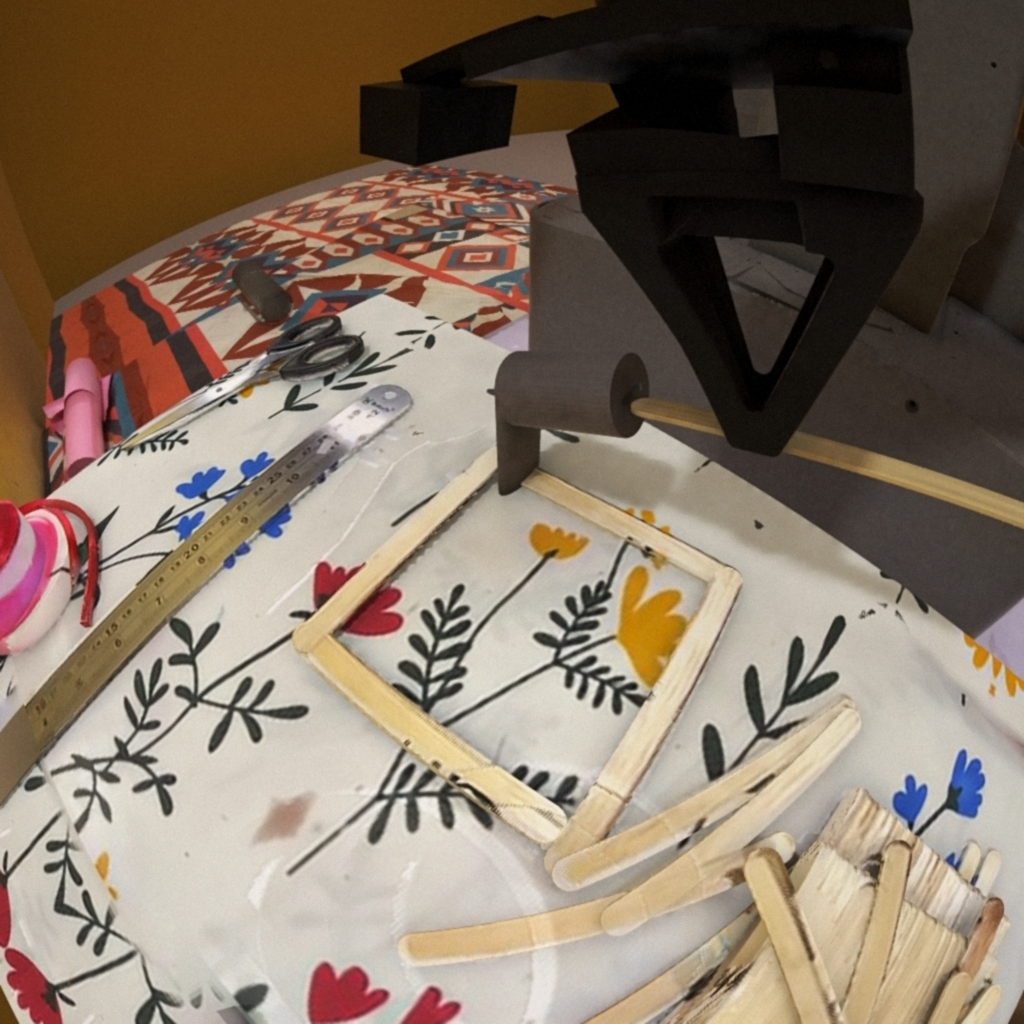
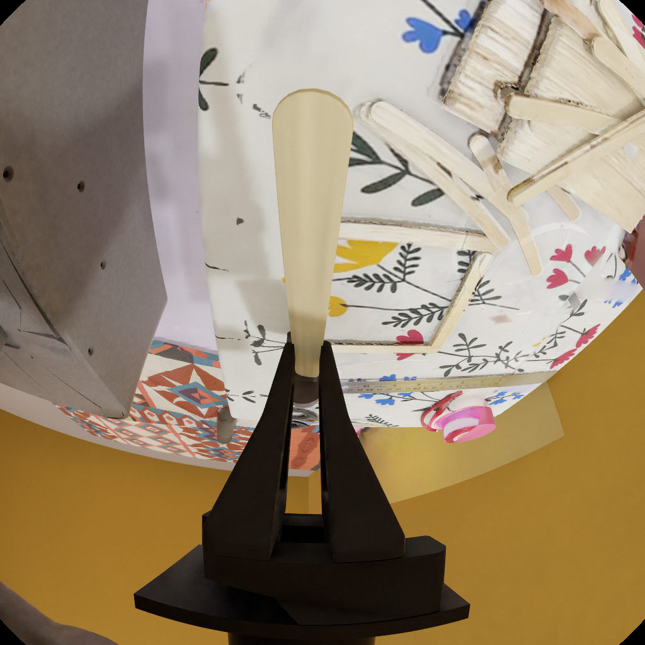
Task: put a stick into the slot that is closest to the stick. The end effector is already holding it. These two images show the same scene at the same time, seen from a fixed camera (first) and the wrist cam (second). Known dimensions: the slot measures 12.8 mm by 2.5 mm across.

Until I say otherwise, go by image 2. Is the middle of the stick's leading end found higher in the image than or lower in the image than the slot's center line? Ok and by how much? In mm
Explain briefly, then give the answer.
Leading end at (307, 375), slot at (302, 378)
Gap along the axis ≈ 1.5 mm
Pushed straight in, it lands at (307, 375)
Its miss has a component of 2.9 px up in the image
Scale that way ≈ 1.86 px/mm
Offset = 2.9 / 1.86 = 1.6 mm
So: higher, 1.6 mm

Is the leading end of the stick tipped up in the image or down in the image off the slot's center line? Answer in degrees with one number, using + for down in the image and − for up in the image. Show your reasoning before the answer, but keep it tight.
Leading end at (307, 375)
50 mm back along its center line: (307, 339)
If it were straight, that would be at (306, 354)
The difference has a component of 15.3 px up in the image
At about 2.64 px/mm, that's 15.3 / 2.64 = 5.8 mm
Its back end leans asin(5.8 / 50) = 7° that way, so its leading end points down in the image
So: +7

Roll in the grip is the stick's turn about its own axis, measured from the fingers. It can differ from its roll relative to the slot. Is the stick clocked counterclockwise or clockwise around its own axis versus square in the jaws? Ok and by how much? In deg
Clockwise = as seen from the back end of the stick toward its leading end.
clockwise, 8°

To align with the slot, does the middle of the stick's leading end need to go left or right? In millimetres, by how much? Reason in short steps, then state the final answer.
Leading end at (307, 375), slot at (302, 378)
Gap along the axis ≈ 1.5 mm
Pushed straight in, it lands at (307, 375)
Its miss has a component of 4.7 px right
Scale that way ≈ 1.89 px/mm
Offset = 4.7 / 1.89 = 2.5 mm
So: left, 2.5 mm

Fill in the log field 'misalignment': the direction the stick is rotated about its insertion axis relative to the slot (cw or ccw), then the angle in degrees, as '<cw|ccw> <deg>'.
cw 8

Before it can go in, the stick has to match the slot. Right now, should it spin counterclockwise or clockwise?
counterclockwise
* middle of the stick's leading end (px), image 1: (632, 404)
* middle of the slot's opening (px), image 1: (631, 395)
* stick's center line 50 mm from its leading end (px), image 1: (792, 441)
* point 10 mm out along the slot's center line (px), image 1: (660, 398)
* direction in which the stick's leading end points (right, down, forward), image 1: [-0.79, -0.28, 0.55]
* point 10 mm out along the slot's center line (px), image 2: (302, 375)
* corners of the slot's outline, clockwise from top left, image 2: (290, 375), (314, 376), (314, 381), (290, 380)
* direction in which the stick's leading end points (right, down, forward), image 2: [-0.05, 0.43, 0.90]
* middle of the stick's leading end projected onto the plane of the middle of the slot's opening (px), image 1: (628, 403)

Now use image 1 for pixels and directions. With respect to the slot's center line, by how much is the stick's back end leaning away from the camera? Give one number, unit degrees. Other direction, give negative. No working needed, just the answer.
+3
